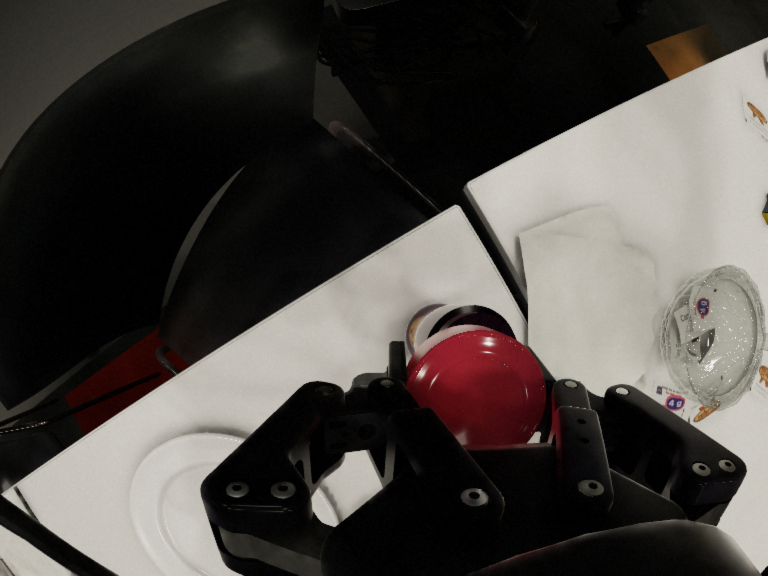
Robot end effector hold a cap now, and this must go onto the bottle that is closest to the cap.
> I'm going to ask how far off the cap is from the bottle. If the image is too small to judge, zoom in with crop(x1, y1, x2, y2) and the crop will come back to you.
crop(310, 270, 560, 520)
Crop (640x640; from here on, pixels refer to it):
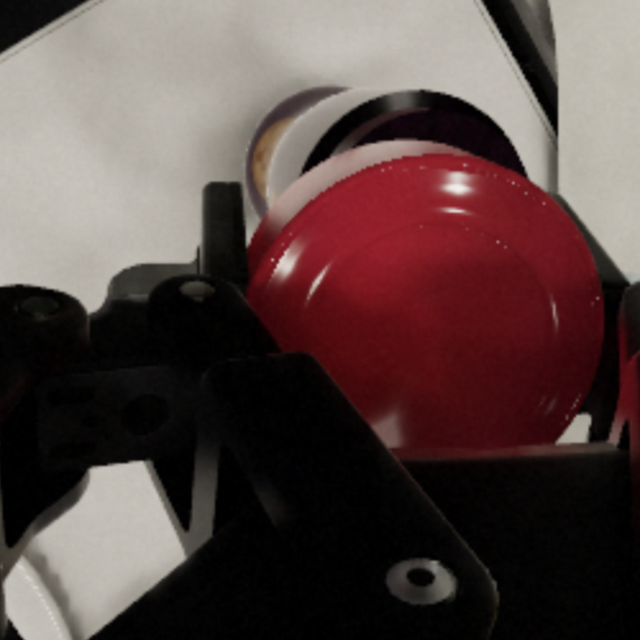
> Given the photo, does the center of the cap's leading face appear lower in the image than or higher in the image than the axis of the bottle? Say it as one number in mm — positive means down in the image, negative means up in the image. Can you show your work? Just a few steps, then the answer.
Leading end at (399, 303), bottle at (431, 222)
Gap along the axis ≈ 35.3 mm
Pushed straight on, it lands at (352, 261)
Its miss has a component of 36.3 px down in the image
Scale that way ≈ 5.31 px/mm
Offset = 36.3 / 5.31 = 6.8 mm
So: +6.8
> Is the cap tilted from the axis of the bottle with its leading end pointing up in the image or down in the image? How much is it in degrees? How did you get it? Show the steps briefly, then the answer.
Leading end at (399, 303)
20 mm back along its center line: (427, 340)
If it were straight, that would be at (437, 336)
The difference has a component of 4.4 px down in the image
At about 7.26 px/mm, that's 4.4 / 7.26 = 0.6 mm
Its rear end leans asin(0.6 / 20) = 2° that way, so its leading end points up in the image
So: 2° up
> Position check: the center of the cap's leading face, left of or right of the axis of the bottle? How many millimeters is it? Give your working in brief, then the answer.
Leading end at (399, 303), bottle at (431, 222)
Gap along the axis ≈ 35.3 mm
Pushed straight on, it lands at (352, 261)
Its miss has a component of 78.7 px left
Scale that way ≈ 5.22 px/mm
Offset = 78.7 / 5.22 = 15.1 mm
So: 15.1 mm left
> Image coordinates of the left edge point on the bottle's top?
(319, 225)
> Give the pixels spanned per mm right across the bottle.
5.1
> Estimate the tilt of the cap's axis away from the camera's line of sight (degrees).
18
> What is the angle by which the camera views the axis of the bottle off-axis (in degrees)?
18
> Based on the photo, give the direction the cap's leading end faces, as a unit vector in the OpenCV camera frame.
[0.02, 0.00, 1.00]
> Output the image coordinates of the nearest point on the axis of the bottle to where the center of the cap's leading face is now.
(495, 254)
